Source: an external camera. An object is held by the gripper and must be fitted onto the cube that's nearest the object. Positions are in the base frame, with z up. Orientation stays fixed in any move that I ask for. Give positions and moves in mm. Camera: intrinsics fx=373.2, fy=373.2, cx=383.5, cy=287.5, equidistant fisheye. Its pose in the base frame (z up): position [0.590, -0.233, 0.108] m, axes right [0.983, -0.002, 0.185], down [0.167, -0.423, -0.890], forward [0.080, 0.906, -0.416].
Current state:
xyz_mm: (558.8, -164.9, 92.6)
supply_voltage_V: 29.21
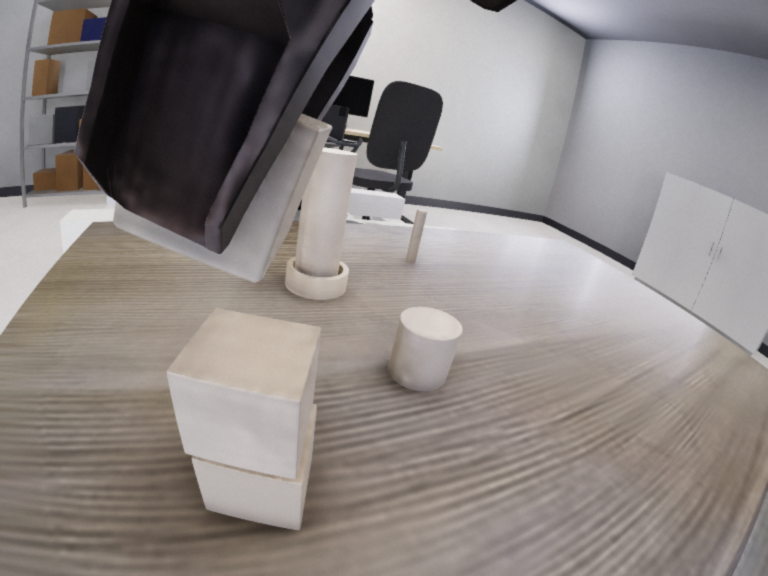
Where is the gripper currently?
(558.8, -164.9, 92.6)

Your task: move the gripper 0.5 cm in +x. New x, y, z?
(563.8, -164.9, 92.6)

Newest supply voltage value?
29.21 V

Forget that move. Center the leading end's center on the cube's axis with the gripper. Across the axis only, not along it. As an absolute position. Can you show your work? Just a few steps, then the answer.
Now at (558.8, -164.9, 92.6)
Move by (9.6, 1.3, 0.0)
x: 558.8 + 9.6 = 568.4
y: -164.9 + 1.3 = -163.6
z: 92.6 + 0.0 = 92.6
Final answer: (568.4, -163.6, 92.6)
